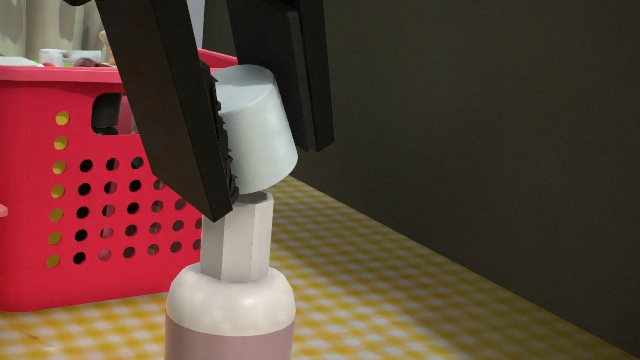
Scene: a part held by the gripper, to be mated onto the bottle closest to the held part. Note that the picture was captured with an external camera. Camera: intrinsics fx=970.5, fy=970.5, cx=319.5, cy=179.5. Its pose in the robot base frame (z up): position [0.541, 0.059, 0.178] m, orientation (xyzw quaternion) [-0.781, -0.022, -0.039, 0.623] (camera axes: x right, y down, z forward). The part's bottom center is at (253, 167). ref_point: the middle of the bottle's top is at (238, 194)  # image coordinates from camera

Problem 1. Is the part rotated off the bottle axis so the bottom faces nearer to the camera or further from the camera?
Further

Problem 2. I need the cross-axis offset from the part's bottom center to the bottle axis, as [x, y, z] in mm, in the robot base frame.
[-3.5, 1.0, 0.0]

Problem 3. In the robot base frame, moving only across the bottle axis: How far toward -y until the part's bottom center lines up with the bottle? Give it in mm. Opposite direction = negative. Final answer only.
-1.0

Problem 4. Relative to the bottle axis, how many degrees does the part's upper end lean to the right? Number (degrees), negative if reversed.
-19

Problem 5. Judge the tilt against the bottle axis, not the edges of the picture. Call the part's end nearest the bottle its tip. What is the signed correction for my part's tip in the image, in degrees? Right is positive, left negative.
-19°

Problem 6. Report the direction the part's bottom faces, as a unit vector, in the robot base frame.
[0.31, 0.35, -0.88]

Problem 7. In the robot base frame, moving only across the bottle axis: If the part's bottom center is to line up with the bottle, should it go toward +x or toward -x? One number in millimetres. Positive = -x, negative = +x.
3.5

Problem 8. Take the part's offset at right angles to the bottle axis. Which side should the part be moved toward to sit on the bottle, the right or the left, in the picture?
left

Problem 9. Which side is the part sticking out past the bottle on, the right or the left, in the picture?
right

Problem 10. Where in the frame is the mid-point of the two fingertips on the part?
(243, 154)

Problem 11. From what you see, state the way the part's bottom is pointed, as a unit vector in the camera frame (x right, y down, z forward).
[0.23, 0.80, 0.55]

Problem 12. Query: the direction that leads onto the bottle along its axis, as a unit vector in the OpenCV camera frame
[-0.09, 0.97, 0.22]

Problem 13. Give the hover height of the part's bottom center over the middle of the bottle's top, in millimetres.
8.4

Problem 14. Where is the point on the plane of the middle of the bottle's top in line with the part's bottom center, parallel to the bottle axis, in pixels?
(251, 196)
